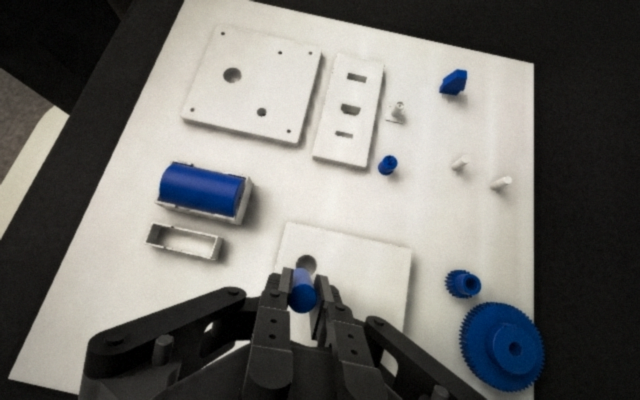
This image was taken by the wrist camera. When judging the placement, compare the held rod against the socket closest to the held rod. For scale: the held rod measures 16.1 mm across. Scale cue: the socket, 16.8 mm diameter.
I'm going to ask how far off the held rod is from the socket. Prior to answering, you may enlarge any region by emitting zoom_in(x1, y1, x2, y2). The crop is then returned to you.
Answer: zoom_in(250, 230, 350, 330)
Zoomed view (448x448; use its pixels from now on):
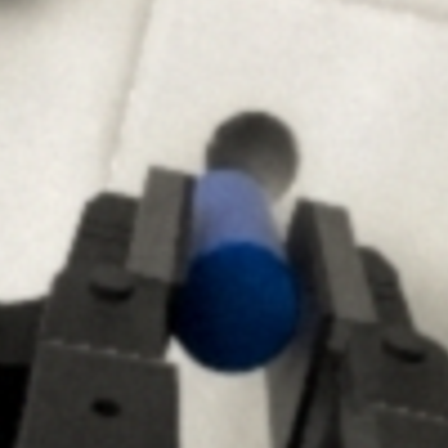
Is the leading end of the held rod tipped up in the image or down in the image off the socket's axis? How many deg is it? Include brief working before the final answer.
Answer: Leading end at x=223, y=219
30 mm back along its center line: x=229, y=267
If it were straight, that would be at x=220, y=220
The difference has a component of 47.3 px down in the image
At about 7.56 px/mm, that's 47.3 / 7.56 = 6.3 mm
Its top leans asin(6.3 / 30) = 12° that way, so its leading end points up in the image
Final answer: up, 12°
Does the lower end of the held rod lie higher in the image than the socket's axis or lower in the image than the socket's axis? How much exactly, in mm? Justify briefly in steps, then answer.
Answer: Leading end at x=223, y=219, socket at x=253, y=160
Gap along the axis ≈ 13.6 mm
Pushed straight in, it lands at x=224, y=219
Its miss has a component of 58.3 px down in the image
Scale that way ≈ 5.95 px/mm
Offset = 58.3 / 5.95 = 9.8 mm
Final answer: lower, 9.8 mm
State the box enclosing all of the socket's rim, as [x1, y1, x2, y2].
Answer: [205, 111, 301, 210]
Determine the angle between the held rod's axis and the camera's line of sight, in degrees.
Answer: 12°
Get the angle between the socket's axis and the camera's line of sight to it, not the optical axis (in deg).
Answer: 2°
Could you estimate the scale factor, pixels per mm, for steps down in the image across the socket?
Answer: 5.9
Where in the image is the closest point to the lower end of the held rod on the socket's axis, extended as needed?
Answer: x=254, y=157
